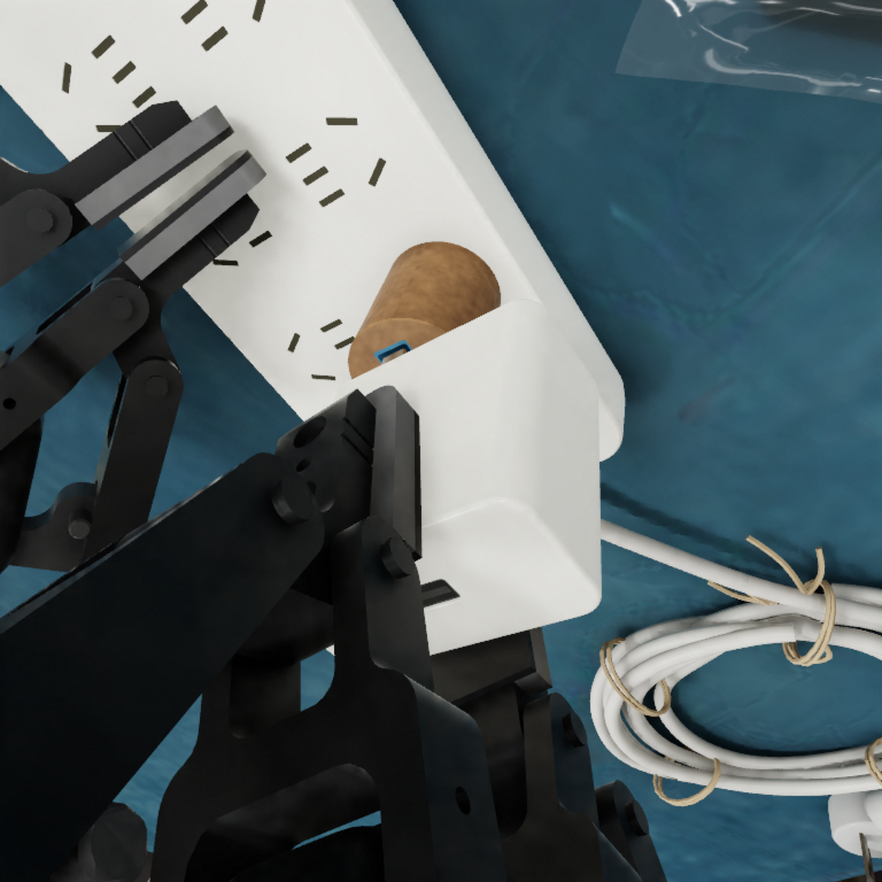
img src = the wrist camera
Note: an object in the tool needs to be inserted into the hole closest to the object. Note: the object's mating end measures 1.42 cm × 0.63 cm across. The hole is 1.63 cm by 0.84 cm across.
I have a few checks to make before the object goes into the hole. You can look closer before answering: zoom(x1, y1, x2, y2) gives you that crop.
zoom(350, 280, 490, 420)
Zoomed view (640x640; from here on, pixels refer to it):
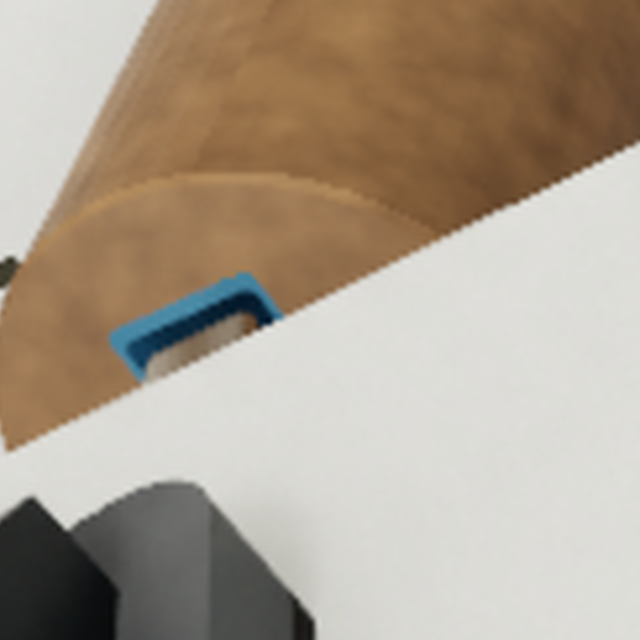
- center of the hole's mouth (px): [277, 435]
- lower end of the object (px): [281, 431]
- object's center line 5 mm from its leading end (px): [265, 495]
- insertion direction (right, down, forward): [0.21, -0.66, 0.72]
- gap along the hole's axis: 4.6 mm
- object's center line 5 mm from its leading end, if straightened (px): [257, 494]
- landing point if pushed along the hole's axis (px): [303, 377]

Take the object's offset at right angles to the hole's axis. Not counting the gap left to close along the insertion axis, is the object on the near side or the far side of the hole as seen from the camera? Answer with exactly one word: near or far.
near

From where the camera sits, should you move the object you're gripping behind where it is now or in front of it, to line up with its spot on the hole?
Behind

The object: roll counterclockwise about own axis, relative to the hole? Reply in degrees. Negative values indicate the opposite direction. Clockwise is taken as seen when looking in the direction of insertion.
0

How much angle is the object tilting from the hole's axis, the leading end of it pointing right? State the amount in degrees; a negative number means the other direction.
-4

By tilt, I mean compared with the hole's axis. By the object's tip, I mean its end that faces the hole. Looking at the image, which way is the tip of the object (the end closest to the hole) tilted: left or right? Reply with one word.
left
